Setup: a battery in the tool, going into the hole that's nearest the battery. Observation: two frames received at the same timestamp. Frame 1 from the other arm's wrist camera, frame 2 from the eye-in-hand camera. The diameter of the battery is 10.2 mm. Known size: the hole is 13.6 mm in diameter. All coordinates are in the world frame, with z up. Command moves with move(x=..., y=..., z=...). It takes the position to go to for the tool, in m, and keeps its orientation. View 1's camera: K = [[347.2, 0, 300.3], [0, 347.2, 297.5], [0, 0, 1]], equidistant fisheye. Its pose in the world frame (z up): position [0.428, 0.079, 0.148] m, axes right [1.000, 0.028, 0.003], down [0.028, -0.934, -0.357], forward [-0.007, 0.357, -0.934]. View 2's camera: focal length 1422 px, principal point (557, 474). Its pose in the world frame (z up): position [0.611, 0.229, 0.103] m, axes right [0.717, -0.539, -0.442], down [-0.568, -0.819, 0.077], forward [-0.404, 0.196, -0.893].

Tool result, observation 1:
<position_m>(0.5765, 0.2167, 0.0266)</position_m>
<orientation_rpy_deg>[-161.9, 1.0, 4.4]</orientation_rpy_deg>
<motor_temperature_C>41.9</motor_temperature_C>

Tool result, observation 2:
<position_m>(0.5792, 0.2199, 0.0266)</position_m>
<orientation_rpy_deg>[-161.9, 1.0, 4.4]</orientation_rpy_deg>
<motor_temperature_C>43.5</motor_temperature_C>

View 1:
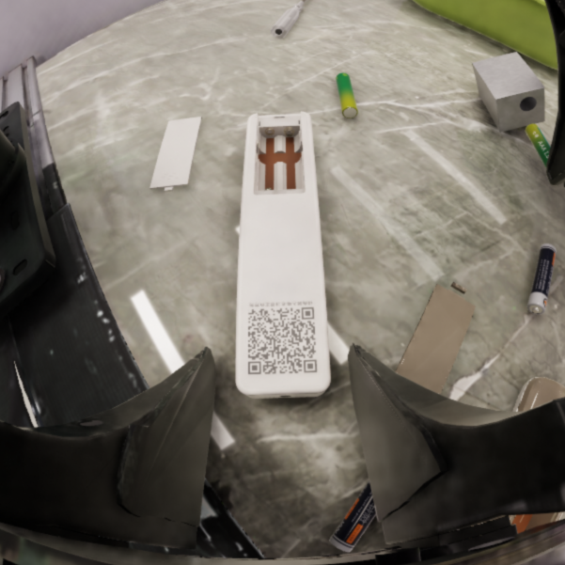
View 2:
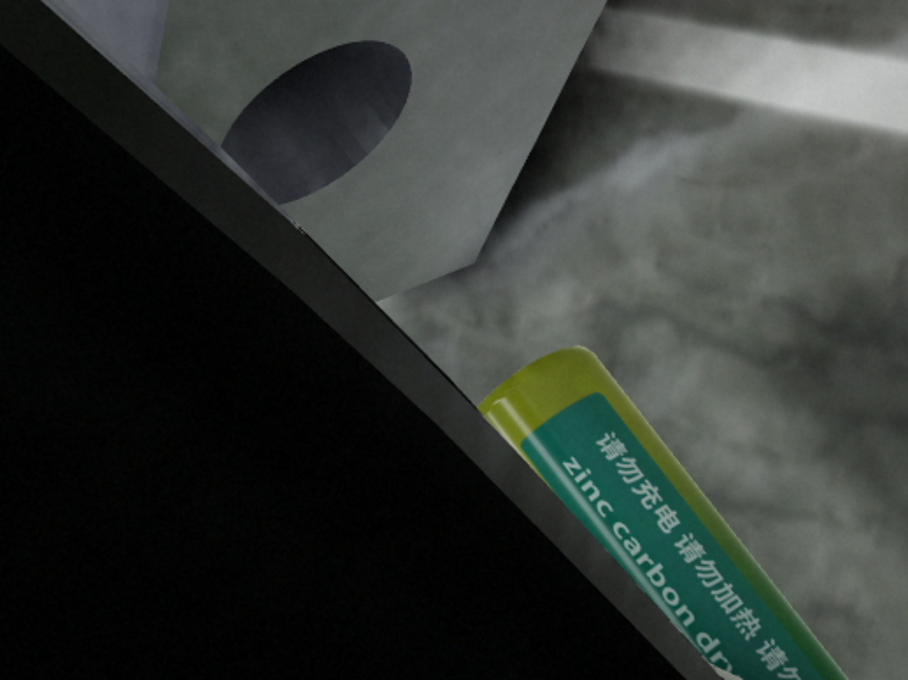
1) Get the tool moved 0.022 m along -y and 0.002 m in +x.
move(x=0.5812, y=0.1979, z=0.0266)
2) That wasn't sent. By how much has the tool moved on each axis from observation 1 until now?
(0.0027, 0.0032, 0.0000)
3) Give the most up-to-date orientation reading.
[-161.9, 1.0, 4.4]
